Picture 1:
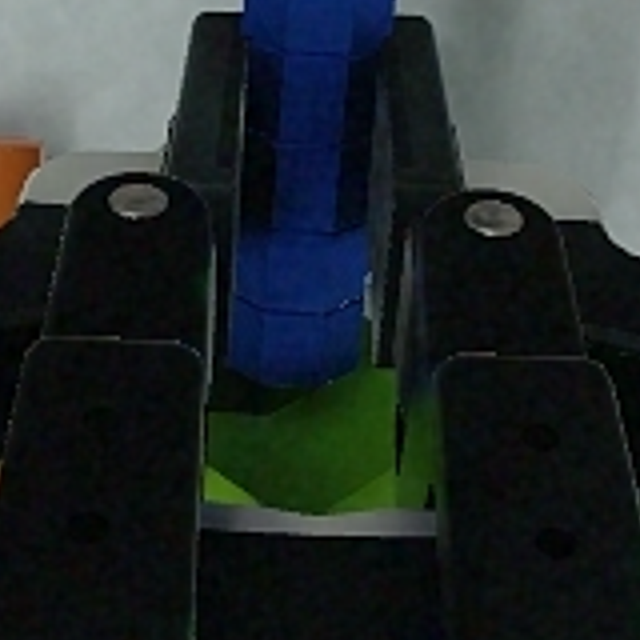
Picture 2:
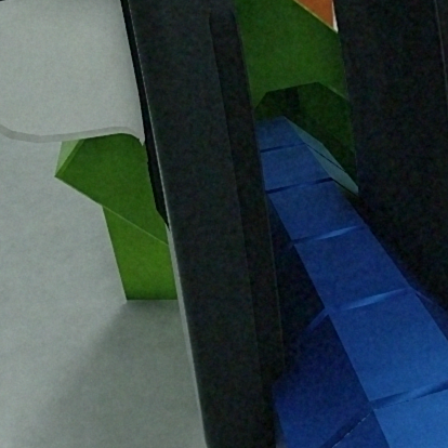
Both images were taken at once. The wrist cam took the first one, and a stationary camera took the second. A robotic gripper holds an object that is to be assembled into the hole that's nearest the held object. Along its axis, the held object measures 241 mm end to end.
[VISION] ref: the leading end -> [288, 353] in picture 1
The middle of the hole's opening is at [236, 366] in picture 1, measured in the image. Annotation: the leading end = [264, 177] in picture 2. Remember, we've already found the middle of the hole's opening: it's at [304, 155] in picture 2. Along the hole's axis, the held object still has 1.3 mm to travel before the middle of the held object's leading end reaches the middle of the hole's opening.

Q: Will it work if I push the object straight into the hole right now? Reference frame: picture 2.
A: No. Swing the object's tail end 4° up in the image, pivoting on its leading end. Shift the object 5.6 mm right and 2.6 mm up in the image. Then push it straight in.
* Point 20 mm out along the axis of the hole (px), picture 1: [242, 220]
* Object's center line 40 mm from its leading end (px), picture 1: [315, 33]
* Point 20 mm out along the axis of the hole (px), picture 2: [357, 213]
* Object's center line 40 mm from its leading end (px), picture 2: [368, 382]
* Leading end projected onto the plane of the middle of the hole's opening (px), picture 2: [261, 174]
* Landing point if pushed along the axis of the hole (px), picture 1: [287, 362]
